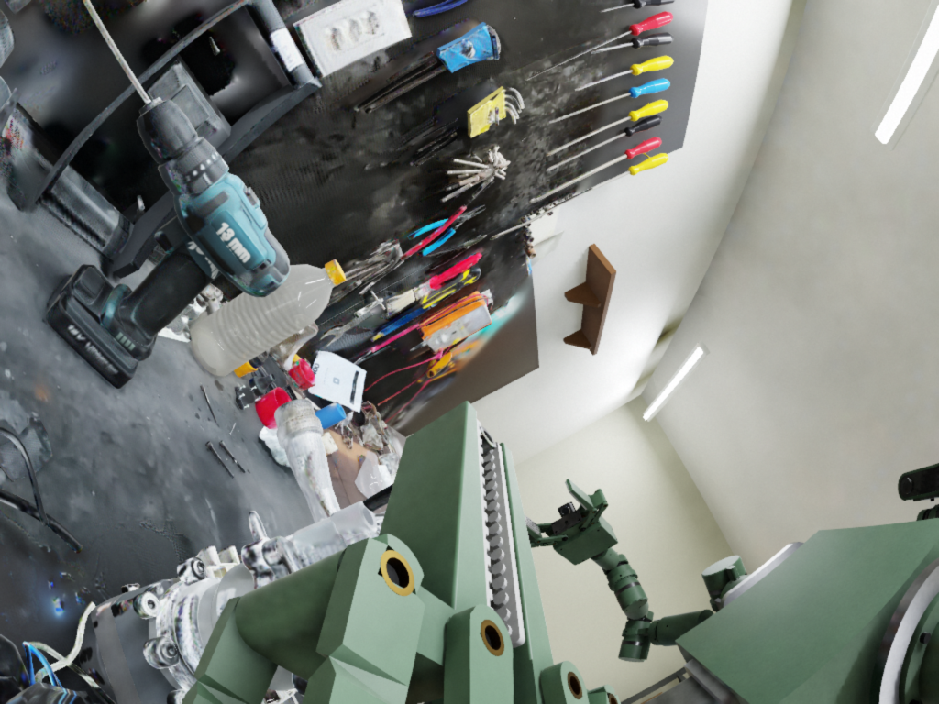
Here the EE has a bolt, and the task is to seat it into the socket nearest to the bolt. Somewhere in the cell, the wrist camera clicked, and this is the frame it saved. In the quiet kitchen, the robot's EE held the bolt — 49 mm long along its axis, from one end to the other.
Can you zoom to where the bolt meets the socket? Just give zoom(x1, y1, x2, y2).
zoom(320, 440, 420, 540)
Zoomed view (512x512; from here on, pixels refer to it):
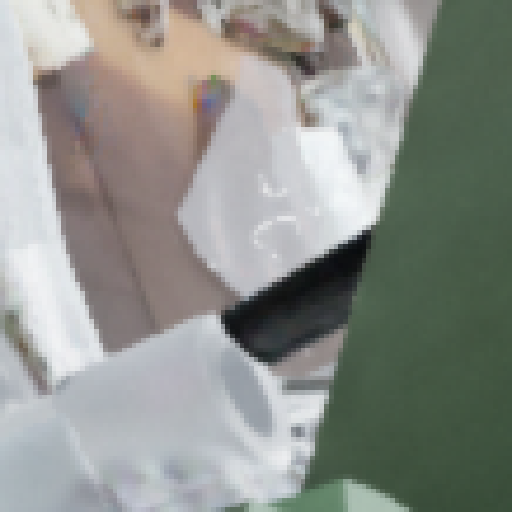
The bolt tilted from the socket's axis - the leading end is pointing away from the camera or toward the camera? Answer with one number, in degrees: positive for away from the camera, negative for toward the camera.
15
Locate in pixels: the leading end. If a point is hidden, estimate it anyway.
[244, 340]
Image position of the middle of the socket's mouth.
[248, 391]
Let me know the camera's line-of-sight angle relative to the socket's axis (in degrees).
70 degrees
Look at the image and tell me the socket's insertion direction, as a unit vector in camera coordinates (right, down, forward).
[-0.88, 0.47, -0.03]
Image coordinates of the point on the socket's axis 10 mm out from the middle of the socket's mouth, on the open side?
[379, 330]
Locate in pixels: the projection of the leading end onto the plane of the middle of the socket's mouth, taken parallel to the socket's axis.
[229, 347]
